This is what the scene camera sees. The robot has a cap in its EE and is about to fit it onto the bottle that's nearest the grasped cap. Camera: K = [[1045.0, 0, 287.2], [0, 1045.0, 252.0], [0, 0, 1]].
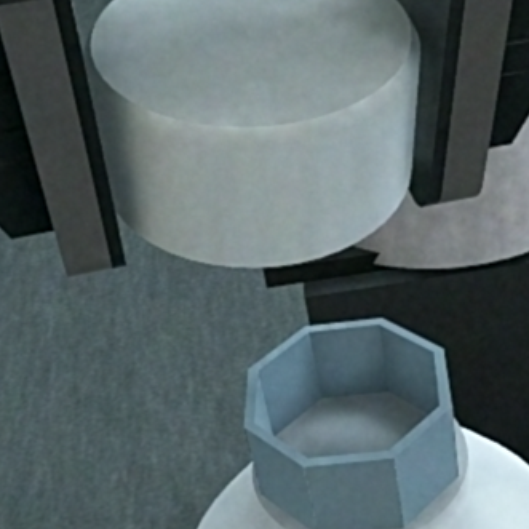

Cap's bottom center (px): (257, 160)
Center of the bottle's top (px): (345, 387)
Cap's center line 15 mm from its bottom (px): (252, 51)
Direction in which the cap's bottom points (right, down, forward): [0.02, 0.72, 0.69]
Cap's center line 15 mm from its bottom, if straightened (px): (233, 43)
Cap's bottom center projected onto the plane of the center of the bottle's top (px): (307, 398)
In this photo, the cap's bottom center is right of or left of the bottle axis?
Left
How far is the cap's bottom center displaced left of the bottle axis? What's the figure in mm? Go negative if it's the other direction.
5.5
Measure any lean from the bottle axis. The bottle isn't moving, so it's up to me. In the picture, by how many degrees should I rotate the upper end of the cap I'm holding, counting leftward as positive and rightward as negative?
7°
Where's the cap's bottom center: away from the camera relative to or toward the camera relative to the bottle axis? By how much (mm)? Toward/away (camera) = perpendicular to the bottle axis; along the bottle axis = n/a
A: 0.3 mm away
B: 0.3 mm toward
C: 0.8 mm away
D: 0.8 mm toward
D
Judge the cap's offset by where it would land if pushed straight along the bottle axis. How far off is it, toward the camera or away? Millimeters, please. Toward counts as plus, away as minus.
+0.8 mm
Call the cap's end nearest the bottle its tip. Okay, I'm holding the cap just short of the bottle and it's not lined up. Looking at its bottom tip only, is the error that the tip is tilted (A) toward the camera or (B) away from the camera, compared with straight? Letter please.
B
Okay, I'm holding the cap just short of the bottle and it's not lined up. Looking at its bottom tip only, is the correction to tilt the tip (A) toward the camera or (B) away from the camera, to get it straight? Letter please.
A
